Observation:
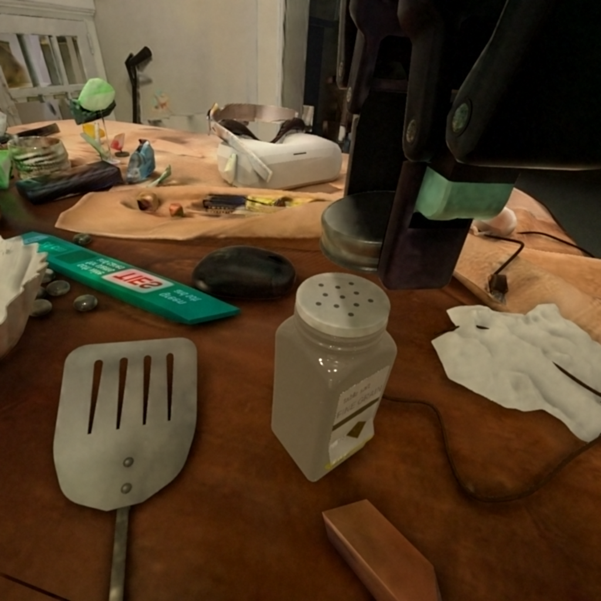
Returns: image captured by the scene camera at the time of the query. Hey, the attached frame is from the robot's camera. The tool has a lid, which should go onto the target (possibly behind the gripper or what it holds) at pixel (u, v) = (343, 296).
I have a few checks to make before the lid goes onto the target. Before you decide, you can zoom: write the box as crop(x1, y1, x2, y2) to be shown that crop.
crop(220, 160, 480, 420)
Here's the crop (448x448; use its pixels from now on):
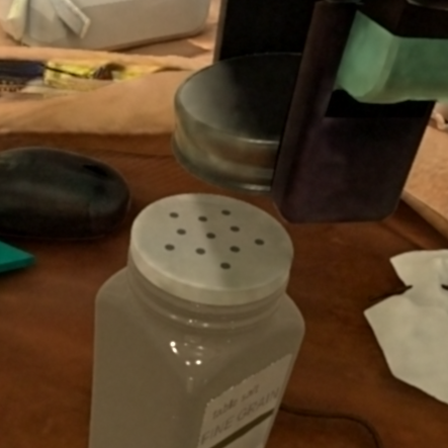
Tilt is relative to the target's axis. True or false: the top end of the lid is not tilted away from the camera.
True
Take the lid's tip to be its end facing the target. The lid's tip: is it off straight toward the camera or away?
Away, by 3°.
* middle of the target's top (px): [212, 235]
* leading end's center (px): [276, 140]
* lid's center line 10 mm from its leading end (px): [279, 96]
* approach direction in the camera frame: [-0.07, 0.80, 0.60]
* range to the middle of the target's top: 14.7 cm
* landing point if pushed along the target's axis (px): [253, 242]
